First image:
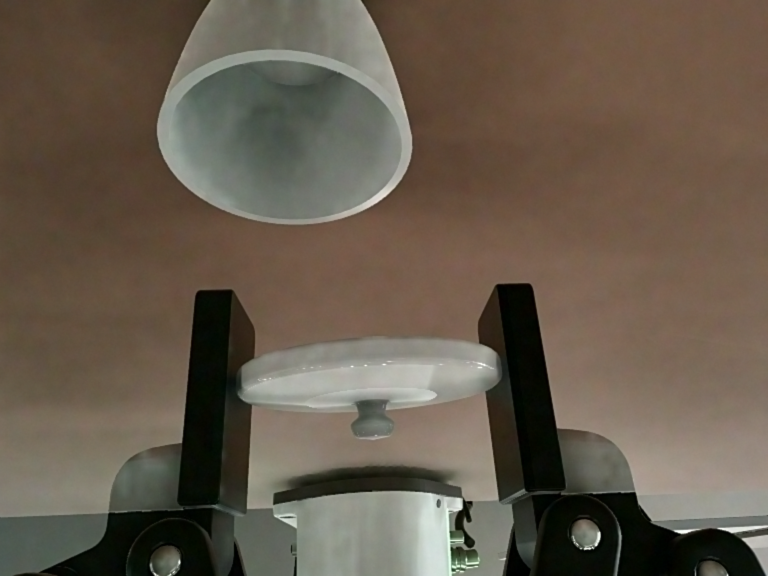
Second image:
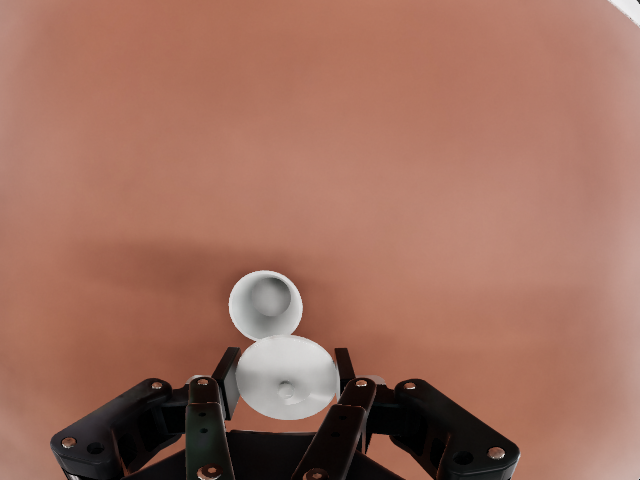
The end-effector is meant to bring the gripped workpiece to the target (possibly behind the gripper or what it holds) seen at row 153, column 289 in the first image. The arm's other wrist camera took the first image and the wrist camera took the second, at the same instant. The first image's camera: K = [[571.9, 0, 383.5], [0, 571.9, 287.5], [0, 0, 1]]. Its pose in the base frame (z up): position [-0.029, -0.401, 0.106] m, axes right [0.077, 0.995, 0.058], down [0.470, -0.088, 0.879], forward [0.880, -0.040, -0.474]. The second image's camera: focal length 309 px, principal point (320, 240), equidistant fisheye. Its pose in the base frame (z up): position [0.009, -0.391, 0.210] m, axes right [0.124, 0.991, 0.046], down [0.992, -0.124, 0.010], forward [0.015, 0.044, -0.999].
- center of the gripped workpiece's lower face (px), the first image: (369, 369)
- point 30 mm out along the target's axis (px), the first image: (285, 307)
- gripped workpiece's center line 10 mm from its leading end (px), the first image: (372, 420)
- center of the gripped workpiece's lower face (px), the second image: (286, 378)
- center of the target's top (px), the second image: (265, 307)
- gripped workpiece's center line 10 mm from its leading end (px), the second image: (286, 389)
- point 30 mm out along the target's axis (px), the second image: (257, 321)
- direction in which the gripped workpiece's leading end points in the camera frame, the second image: [-0.06, -0.15, 0.99]
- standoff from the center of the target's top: 29 mm
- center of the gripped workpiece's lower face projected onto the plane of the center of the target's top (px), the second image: (289, 357)
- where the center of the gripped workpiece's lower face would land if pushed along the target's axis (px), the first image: (363, 246)
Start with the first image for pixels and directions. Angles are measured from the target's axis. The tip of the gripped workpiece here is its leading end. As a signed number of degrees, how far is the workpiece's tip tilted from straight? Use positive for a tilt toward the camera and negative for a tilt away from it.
+8°
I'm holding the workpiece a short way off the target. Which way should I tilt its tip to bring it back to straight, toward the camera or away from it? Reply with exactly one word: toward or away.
away
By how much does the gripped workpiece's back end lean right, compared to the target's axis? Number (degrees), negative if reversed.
1
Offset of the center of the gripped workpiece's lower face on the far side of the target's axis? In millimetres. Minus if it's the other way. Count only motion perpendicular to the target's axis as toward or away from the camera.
30
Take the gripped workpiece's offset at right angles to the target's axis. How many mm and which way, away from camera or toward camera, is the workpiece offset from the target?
30 mm away from the camera.
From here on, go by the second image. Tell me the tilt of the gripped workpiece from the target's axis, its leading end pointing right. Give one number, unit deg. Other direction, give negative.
-3
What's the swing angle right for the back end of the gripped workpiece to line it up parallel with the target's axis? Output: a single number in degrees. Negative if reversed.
-3
